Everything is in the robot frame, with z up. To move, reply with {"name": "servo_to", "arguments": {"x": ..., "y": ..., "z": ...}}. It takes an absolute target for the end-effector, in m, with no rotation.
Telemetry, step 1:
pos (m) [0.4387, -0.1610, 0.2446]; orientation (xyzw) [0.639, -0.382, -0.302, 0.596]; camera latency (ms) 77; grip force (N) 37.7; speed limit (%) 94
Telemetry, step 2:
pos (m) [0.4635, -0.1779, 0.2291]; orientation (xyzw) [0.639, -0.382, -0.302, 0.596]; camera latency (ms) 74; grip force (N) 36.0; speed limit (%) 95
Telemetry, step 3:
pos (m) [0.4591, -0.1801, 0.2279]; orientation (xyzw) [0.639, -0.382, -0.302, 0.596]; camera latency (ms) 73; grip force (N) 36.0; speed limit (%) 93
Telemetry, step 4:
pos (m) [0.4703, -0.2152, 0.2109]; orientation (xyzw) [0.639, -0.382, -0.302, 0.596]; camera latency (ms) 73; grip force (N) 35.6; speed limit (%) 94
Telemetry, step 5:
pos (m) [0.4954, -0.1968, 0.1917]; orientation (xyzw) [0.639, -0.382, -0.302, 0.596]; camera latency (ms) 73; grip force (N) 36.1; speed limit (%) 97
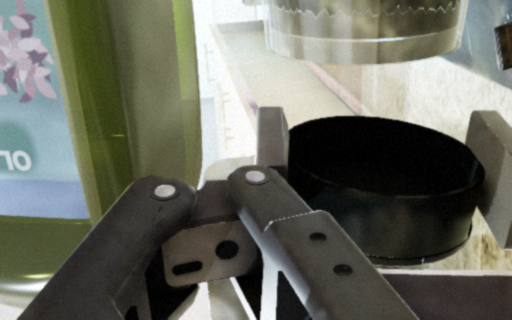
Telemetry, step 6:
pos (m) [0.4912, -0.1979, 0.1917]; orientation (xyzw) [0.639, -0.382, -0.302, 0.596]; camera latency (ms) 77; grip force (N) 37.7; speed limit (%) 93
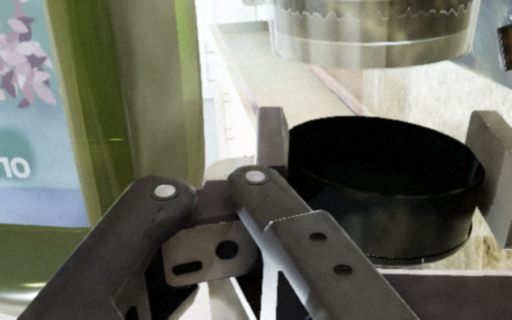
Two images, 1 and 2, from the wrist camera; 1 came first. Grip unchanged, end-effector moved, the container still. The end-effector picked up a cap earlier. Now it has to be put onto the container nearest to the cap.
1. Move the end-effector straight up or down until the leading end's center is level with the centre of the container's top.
{"name": "servo_to", "arguments": {"x": 0.4912, "y": -0.1979, "z": 0.1630}}

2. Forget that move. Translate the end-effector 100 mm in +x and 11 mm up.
{"name": "servo_to", "arguments": {"x": 0.5912, "y": -0.1979, "z": 0.2027}}
